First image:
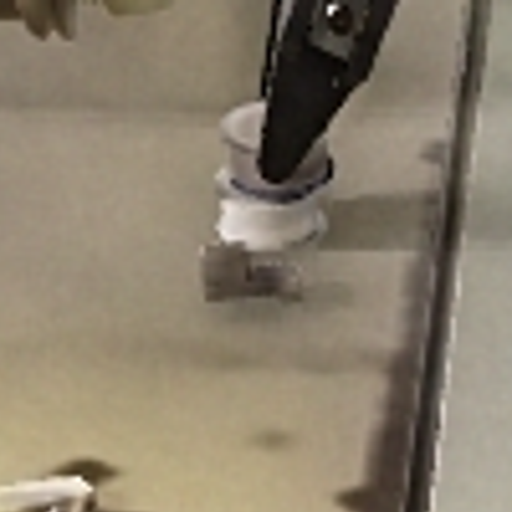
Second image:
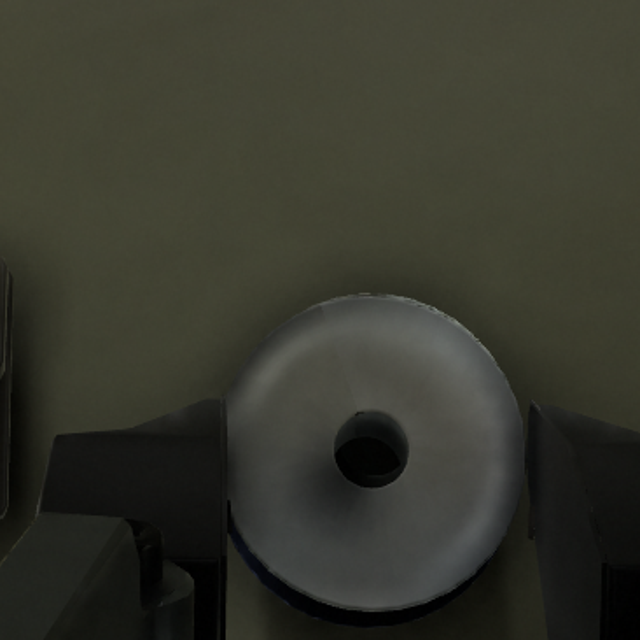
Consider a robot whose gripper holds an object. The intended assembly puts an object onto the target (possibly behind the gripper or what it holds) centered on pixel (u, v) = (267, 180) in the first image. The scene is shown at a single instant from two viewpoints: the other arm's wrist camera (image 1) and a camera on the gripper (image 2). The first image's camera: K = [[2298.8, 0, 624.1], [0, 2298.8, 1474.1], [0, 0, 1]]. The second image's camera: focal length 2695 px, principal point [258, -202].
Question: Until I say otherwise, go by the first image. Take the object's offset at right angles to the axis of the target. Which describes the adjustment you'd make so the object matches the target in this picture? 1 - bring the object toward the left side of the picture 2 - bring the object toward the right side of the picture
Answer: 1
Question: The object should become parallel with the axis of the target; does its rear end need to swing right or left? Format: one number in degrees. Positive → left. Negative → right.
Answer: -2
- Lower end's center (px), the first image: [281, 172]
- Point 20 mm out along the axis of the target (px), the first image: [258, 88]
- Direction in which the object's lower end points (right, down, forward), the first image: [0.01, 0.58, 0.82]
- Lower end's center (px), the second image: [365, 474]
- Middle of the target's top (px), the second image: [374, 439]
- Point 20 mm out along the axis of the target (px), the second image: [393, 396]
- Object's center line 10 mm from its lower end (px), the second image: [371, 451]
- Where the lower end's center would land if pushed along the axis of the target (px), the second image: [363, 477]
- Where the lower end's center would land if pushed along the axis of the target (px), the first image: [281, 181]
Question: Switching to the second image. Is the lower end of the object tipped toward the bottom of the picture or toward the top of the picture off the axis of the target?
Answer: Down
